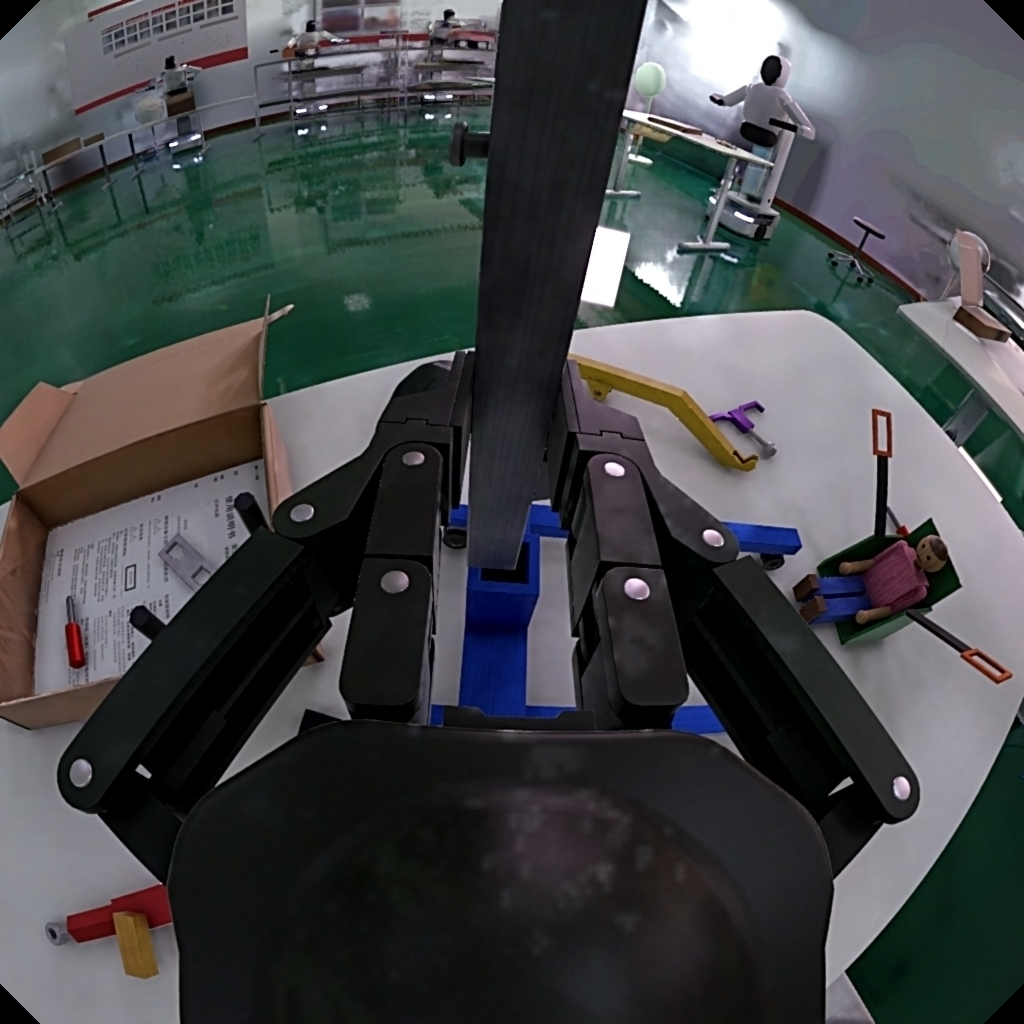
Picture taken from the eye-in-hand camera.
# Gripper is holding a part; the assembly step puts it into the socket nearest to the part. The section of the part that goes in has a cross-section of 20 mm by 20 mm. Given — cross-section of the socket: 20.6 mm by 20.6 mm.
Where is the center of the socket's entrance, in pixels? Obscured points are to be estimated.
(504, 561)
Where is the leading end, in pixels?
(491, 547)
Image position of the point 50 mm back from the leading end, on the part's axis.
(501, 477)
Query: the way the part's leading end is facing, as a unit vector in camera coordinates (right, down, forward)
[-0.10, 0.52, 0.85]
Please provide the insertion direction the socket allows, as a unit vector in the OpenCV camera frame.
[-0.10, 0.58, 0.81]
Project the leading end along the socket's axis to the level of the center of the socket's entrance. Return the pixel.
(489, 568)
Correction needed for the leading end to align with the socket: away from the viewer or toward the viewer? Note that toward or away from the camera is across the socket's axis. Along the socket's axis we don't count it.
away
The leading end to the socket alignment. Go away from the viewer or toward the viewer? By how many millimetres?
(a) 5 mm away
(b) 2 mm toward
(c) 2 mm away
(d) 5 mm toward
a
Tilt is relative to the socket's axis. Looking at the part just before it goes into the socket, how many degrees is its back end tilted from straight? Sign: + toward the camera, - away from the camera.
+4°
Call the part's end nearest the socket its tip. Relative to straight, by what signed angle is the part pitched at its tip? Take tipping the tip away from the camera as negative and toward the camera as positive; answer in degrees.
-4°
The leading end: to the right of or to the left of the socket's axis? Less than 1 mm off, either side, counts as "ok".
left
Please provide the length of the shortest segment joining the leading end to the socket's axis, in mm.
8 mm
